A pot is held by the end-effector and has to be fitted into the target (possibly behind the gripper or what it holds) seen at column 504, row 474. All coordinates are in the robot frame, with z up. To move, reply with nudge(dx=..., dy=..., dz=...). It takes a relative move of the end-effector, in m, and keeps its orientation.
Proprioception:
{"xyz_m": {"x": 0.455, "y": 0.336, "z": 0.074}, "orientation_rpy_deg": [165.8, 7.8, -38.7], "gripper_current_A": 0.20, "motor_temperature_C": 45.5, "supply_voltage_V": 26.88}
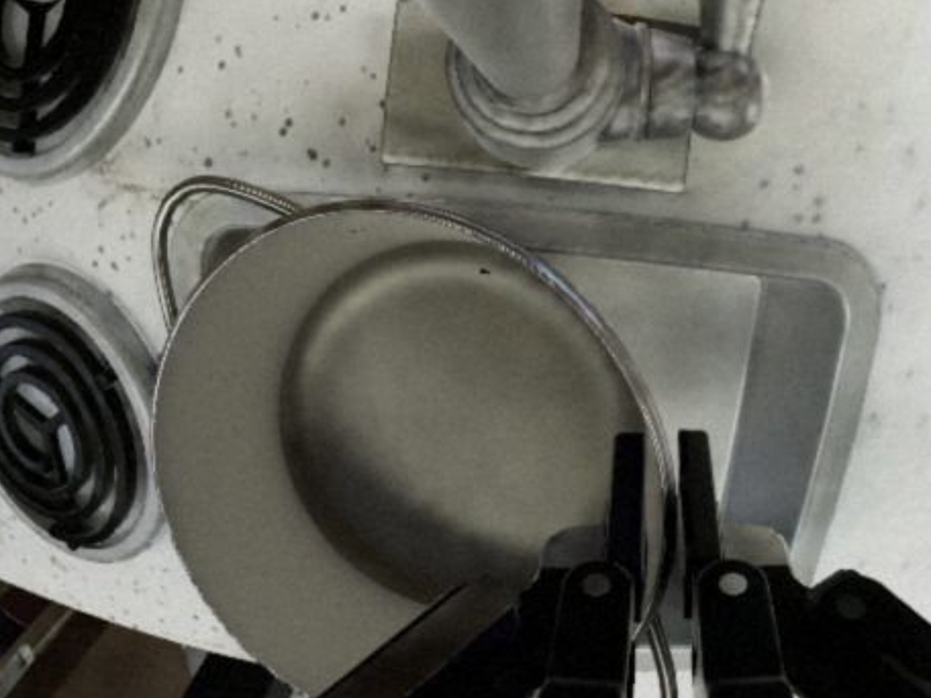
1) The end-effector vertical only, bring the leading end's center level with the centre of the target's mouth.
nudge(dx=0.000, dy=0.000, dz=-0.024)

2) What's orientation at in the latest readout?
[165.8, 7.8, -38.7]

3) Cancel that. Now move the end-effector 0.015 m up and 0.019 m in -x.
nudge(dx=-0.019, dy=0.000, dz=0.015)
